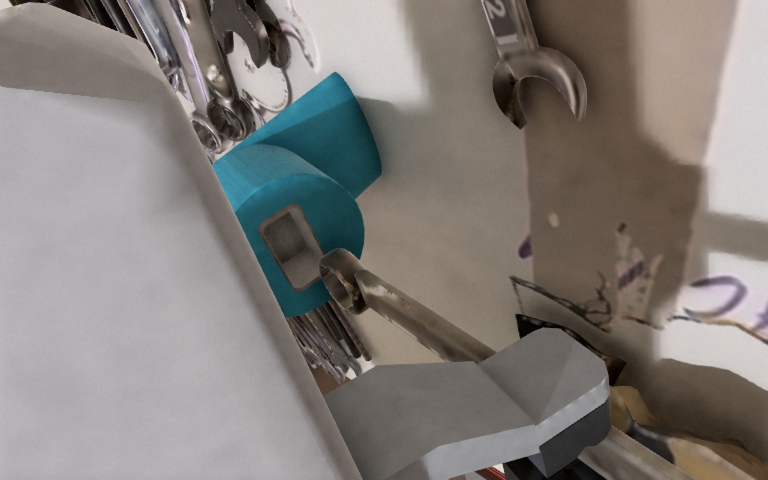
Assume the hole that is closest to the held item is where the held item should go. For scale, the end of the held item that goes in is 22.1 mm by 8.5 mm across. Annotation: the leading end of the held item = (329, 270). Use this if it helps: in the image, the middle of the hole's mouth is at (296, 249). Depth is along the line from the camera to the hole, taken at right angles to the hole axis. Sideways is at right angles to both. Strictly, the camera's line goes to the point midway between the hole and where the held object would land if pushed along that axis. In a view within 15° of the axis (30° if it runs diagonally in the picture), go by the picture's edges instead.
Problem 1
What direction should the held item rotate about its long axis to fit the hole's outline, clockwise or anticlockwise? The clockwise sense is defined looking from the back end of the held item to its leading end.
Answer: Anticlockwise
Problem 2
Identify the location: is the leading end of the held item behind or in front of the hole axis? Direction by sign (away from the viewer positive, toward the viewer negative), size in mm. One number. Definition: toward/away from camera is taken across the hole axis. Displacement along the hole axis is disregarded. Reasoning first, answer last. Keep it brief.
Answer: Leading end at (329, 270), hole at (296, 249)
Gap along the axis ≈ 2.3 mm
Pushed straight in, it lands at (326, 267)
Its miss has a component of 34.5 px away from the viewer
Scale that way ≈ 2.51 px/mm
Offset = 34.5 / 2.51 = 13.7 mm
=> +13.7
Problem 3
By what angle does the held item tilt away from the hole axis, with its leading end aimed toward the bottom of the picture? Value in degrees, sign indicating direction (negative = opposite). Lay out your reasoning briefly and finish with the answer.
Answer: Leading end at (329, 270)
50 mm back along its center line: (423, 330)
If it were straight, that would be at (409, 348)
The difference has a component of 22.5 px toward the top of the picture
At about 3.75 px/mm, that's 22.5 / 3.75 = 6.0 mm
Its back end leans asin(6.0 / 50) = 7° that way, so its leading end points toward the bottom of the picture
=> +7
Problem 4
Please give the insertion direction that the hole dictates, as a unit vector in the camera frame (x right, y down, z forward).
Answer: [-0.50, -0.37, 0.78]
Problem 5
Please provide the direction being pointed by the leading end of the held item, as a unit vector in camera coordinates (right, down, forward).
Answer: [-0.58, -0.28, 0.77]
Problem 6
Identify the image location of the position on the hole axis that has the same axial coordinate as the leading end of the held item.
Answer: (299, 252)
